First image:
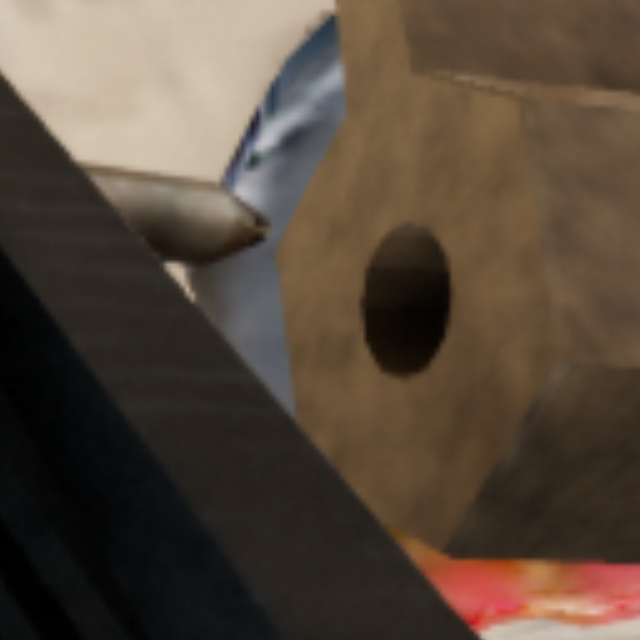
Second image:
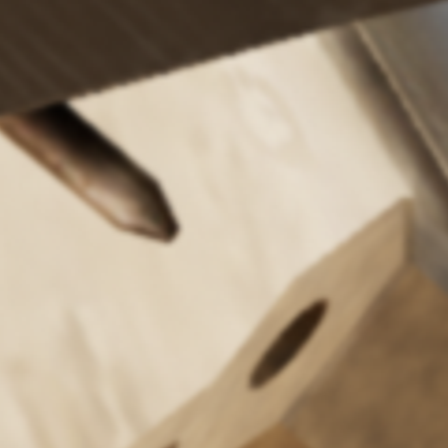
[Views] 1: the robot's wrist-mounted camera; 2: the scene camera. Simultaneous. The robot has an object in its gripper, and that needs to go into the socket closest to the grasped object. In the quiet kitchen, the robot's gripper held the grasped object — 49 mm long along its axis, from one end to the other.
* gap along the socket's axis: 9 mm
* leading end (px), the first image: [262, 230]
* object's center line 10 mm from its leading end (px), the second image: [51, 132]
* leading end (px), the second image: [175, 236]
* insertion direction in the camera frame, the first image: [0.91, 0.08, 0.41]
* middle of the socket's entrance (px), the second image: [287, 344]
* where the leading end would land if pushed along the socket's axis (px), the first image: [430, 243]
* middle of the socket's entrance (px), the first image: [405, 300]
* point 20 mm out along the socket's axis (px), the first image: [33, 273]
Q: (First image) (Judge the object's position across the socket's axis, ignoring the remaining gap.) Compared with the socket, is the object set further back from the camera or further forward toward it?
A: Further forward
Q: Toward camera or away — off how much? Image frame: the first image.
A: 2 mm toward the camera.
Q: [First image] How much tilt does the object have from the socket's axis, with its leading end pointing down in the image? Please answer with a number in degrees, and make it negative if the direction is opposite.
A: 2
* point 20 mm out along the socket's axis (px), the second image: [42, 133]
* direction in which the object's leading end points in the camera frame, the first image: [0.91, 0.12, 0.40]
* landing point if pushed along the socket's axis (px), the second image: [284, 331]
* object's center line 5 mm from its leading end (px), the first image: [168, 218]
